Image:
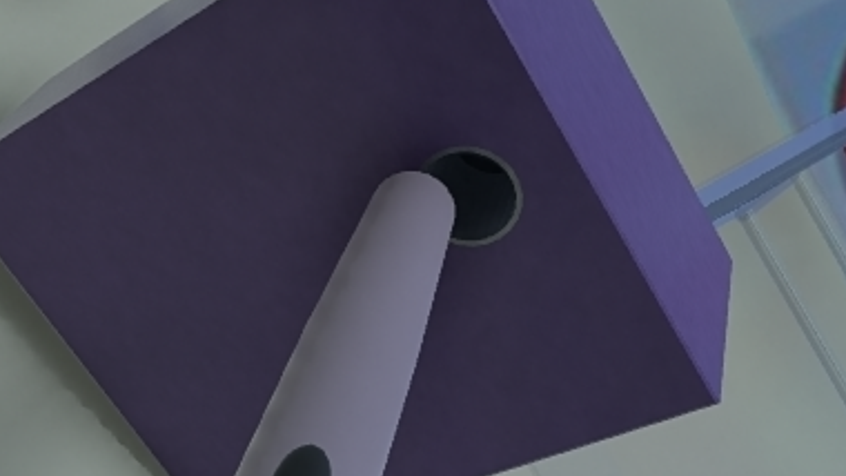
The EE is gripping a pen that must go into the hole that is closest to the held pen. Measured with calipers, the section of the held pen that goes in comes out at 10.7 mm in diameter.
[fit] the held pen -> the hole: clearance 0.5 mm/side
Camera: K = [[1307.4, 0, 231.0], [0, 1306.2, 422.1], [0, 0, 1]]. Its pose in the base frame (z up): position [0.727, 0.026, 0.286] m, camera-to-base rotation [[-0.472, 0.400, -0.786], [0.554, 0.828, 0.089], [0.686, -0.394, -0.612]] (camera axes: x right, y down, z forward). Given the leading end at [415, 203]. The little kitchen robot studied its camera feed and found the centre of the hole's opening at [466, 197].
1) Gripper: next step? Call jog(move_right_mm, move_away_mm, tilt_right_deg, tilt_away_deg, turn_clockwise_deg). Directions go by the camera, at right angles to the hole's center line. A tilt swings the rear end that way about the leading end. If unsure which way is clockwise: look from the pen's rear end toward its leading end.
jog(5.3, -1.8, -2, 4, 0)

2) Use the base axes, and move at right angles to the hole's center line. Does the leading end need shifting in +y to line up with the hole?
Yes

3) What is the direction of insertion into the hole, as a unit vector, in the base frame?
[-0.97, -0.24, 0.00]

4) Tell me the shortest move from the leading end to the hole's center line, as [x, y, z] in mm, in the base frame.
[-0.9, 3.5, 4.2]

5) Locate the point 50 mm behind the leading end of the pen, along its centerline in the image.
[324, 438]

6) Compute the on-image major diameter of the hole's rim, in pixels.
99 px

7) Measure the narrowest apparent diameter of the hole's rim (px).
88 px

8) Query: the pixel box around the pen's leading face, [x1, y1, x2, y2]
[377, 166, 454, 238]

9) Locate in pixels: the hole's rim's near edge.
[486, 155]

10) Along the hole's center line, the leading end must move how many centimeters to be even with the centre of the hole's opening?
0.3 cm

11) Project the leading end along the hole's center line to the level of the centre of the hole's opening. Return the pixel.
[420, 192]
